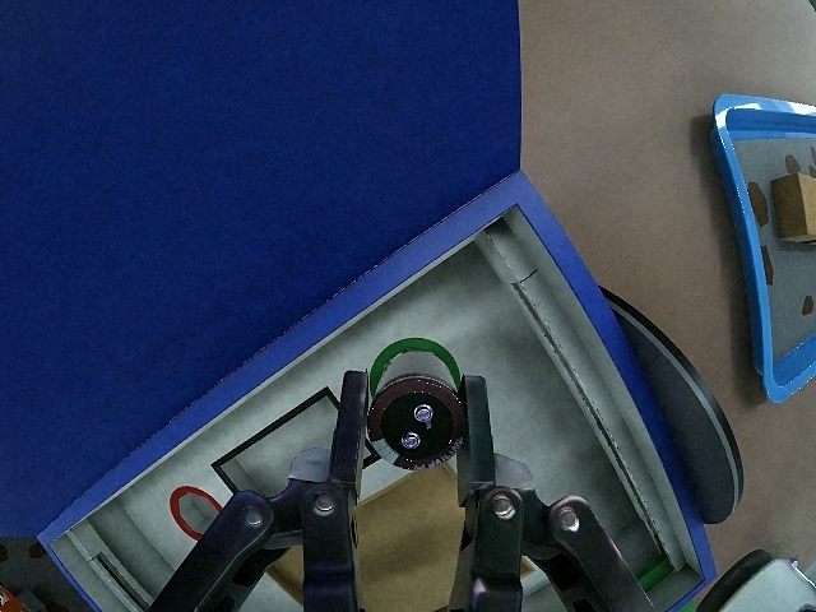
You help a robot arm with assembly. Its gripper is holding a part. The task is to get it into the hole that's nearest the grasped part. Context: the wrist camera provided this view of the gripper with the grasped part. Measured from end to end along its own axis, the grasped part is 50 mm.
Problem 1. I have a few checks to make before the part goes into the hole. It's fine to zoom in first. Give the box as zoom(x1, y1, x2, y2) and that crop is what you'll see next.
zoom(350, 310, 530, 490)
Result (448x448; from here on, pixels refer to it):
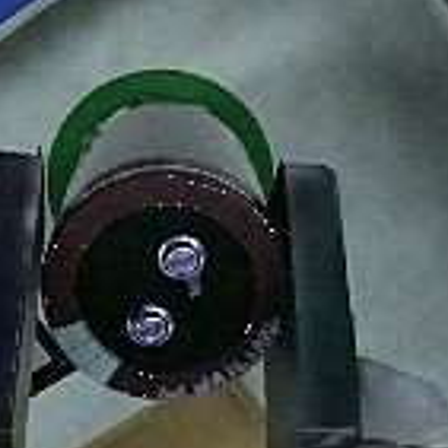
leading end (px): [164, 190]
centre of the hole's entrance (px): [160, 182]
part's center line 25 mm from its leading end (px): [164, 237]
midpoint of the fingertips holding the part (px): [166, 204]
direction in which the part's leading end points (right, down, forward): [0.02, -0.06, 1.00]
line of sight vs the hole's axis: 13°
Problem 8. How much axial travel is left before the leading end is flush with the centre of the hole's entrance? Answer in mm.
Can't tell exactly from nearly end-on: about 16 to 35 mm. A look from the side would help.
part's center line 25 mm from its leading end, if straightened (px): [169, 231]
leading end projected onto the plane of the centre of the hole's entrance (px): [160, 162]
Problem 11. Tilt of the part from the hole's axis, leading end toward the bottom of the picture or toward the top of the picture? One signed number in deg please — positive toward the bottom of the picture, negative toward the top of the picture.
-2
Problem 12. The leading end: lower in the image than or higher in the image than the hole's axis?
higher
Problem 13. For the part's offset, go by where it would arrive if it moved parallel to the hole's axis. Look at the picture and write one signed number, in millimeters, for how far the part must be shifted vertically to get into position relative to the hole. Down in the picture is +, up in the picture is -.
+4 mm
